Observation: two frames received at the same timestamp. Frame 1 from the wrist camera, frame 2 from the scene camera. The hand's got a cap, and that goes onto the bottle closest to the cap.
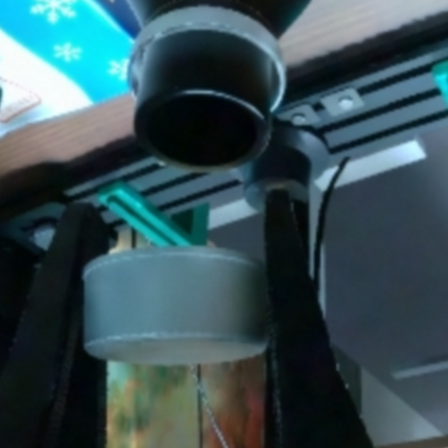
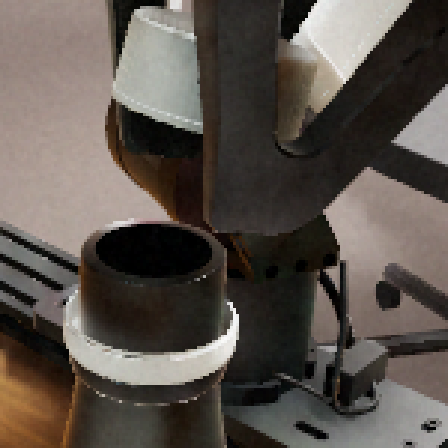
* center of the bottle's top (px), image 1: (201, 132)
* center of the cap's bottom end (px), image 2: (205, 114)
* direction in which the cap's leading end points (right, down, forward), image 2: [-0.24, 0.94, 0.22]
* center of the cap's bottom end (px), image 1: (174, 272)
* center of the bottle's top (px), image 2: (153, 249)
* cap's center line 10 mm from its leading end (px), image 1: (175, 330)
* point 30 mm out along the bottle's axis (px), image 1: (189, 281)
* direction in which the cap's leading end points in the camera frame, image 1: [-0.02, -0.95, 0.31]
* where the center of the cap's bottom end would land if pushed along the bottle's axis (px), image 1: (186, 155)

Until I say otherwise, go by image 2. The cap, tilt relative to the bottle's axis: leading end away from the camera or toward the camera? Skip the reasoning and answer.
toward

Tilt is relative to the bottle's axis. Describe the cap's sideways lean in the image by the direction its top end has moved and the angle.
Right, 11.8°
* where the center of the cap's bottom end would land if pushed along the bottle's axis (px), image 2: (196, 254)
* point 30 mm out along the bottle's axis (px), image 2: (161, 79)
